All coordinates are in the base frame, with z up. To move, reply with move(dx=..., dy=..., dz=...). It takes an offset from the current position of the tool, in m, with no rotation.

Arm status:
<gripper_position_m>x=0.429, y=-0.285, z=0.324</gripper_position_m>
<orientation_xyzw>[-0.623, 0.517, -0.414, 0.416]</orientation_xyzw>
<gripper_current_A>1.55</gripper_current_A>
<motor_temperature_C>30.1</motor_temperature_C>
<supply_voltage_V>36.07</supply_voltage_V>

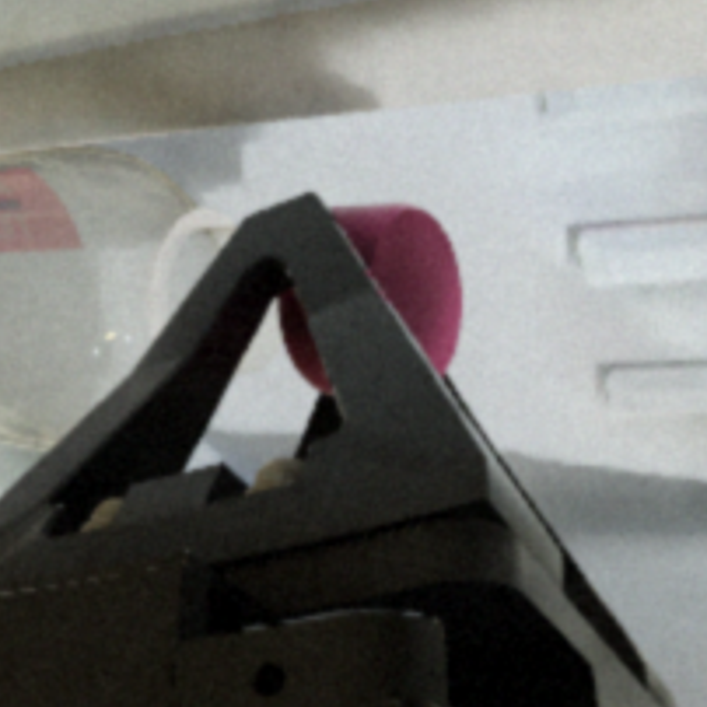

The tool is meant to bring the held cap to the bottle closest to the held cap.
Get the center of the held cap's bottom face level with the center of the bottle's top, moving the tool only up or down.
move(dx=0.000, dy=0.000, dz=-0.015)
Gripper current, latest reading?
1.55 A
